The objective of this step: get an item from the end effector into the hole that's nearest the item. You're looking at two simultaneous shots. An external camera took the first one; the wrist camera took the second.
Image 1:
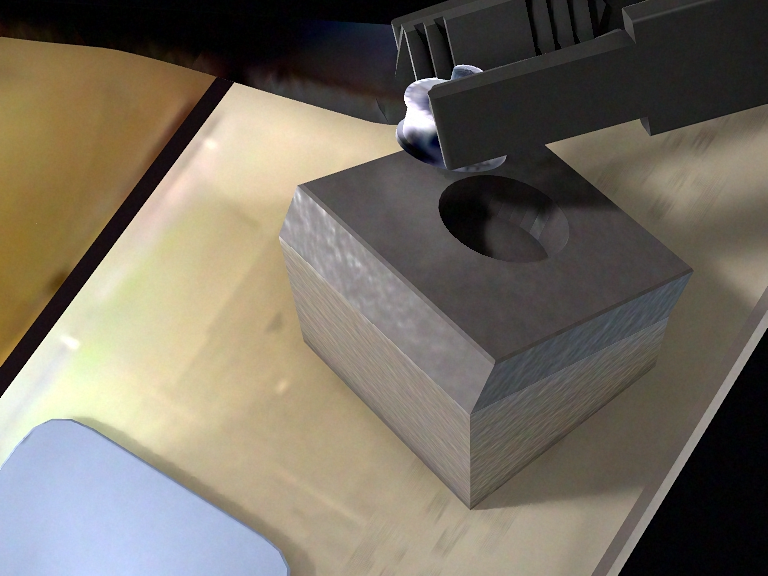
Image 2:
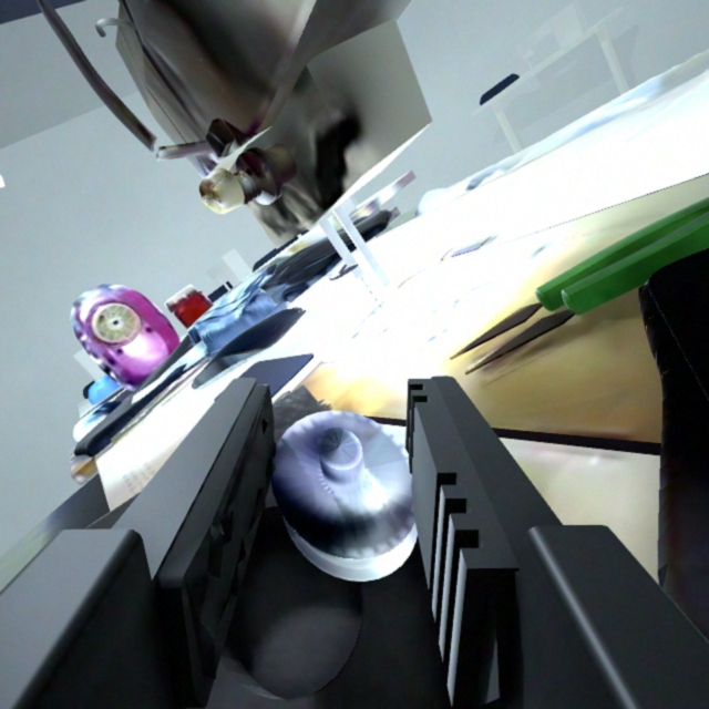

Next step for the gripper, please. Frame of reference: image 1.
Swing the item's tail end 5 degrees right and 7 degrees to the near side, pivoting on its leading end. Shift the item 15 mm right and 6 mm to the near side. Then guide it straight in.
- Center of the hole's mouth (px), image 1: [504, 217]
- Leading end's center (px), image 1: [451, 144]
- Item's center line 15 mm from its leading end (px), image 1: [473, 75]
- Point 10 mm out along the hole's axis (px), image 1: [523, 177]
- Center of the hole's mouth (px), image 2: [280, 590]
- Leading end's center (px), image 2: [348, 503]
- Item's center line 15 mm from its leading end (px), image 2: [345, 459]
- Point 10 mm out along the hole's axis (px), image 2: [259, 574]
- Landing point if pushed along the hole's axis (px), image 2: [355, 517]
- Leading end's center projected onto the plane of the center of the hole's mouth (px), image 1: [440, 169]
